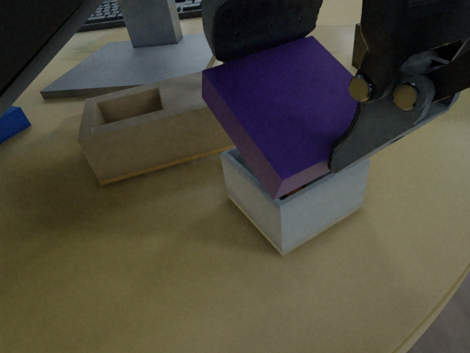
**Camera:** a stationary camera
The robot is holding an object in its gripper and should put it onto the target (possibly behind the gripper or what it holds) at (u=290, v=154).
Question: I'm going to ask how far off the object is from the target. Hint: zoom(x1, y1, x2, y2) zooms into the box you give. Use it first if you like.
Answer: zoom(160, 10, 440, 290)
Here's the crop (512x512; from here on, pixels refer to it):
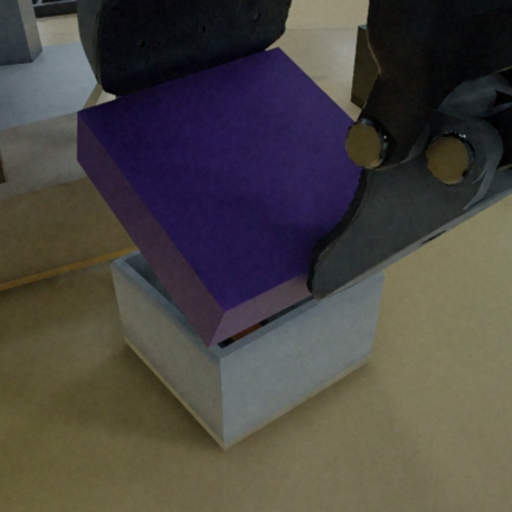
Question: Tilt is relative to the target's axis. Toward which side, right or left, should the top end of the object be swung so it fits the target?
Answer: left
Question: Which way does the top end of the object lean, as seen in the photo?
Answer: Right
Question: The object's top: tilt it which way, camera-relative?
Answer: Away from the camera.
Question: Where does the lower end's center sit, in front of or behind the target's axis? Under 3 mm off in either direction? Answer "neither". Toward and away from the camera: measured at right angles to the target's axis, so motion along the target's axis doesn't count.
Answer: neither
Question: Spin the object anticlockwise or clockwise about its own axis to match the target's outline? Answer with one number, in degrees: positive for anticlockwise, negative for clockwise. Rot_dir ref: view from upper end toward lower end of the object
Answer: 0
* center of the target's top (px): [238, 264]
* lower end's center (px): [238, 202]
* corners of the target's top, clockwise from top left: [109, 259], [252, 195], [385, 270], [219, 362]
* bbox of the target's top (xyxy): [109, 195, 385, 362]
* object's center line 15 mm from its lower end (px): [253, 163]
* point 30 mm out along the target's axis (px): [235, 173]
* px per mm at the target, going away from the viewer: 2.0
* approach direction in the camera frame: [0.13, 0.76, 0.63]
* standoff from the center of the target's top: 21.2 mm
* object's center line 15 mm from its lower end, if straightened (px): [237, 152]
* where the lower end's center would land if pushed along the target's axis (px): [240, 265]
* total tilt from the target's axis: 24 deg
